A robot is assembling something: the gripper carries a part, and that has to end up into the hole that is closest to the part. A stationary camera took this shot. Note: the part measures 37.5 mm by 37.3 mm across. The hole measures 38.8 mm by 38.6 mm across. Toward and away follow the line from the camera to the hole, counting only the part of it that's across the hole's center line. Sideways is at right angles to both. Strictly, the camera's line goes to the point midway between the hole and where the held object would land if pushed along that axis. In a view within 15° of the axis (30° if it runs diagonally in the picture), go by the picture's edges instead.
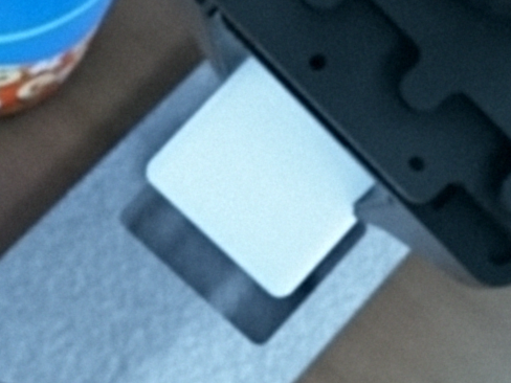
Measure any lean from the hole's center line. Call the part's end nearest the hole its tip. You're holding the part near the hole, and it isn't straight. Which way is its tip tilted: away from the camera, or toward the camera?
away
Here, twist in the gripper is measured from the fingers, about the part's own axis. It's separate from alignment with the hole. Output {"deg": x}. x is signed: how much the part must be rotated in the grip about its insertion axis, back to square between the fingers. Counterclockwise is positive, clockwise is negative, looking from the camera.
{"deg": -3}
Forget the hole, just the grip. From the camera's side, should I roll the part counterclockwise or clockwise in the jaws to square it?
clockwise
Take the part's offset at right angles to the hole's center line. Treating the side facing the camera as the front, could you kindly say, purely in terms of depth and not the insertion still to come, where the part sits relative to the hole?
Behind it
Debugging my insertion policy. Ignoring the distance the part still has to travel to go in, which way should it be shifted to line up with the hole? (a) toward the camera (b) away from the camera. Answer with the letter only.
a
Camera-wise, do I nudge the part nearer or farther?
nearer
